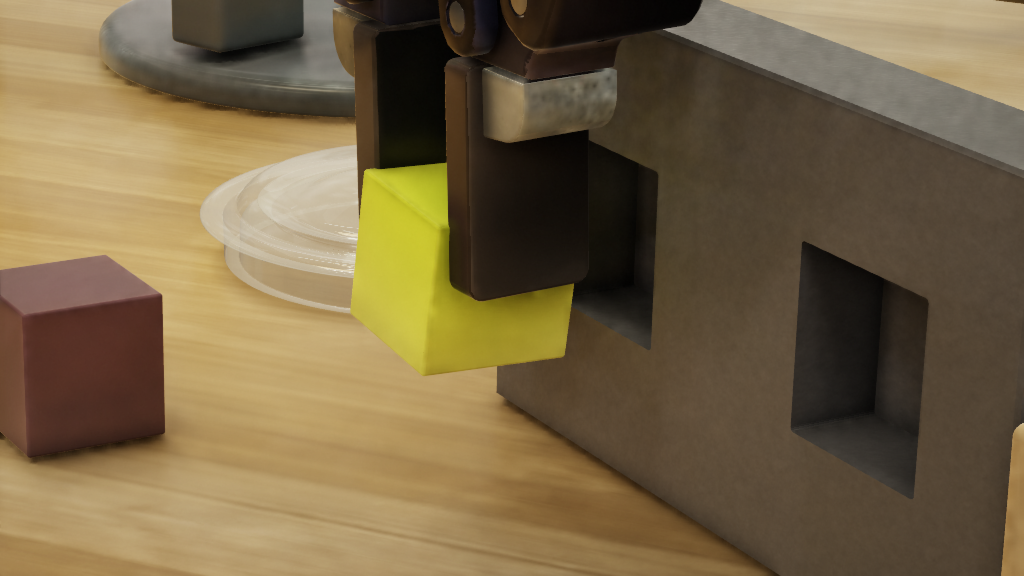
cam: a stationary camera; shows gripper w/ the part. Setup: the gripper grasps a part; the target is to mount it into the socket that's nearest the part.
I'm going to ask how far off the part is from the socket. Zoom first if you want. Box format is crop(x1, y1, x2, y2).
crop(300, 90, 700, 490)
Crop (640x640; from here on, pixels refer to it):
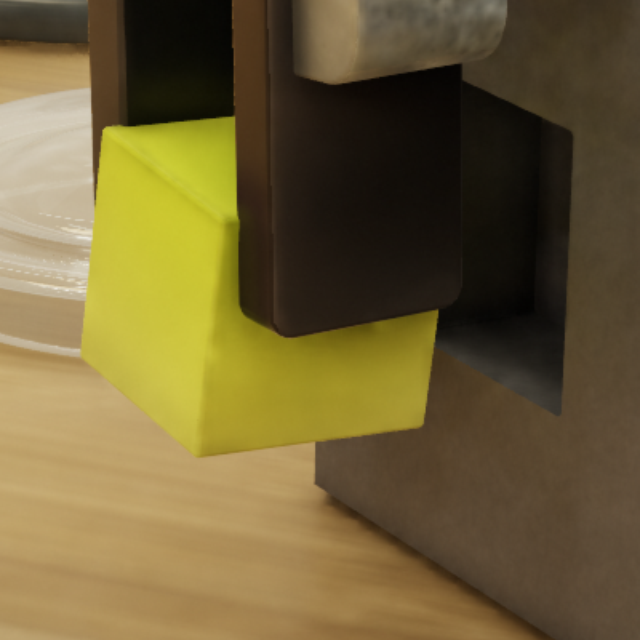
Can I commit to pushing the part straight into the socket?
No. Roll the part 6° anticlockwise, as seen from its back end. Shift the part 1.9 mm further from the camera. Then slide it straight in.
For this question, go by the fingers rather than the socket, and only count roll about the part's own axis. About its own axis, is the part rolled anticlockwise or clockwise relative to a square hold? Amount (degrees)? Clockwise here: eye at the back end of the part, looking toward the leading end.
Clockwise, 7°
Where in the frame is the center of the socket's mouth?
(488, 235)
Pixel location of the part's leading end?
(376, 264)
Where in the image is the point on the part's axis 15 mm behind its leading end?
(248, 279)
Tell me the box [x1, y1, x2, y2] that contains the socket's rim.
[409, 59, 573, 418]
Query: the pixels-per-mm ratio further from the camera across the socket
4.9
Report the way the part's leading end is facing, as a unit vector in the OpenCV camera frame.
[0.86, -0.10, 0.50]
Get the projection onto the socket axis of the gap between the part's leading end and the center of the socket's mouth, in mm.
14.8 mm
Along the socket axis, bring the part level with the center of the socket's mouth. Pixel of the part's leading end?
(499, 245)
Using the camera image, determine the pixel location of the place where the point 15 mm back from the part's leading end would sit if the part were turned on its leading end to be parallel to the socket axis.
(247, 284)
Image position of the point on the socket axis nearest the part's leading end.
(365, 254)
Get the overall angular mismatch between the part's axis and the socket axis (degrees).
2°
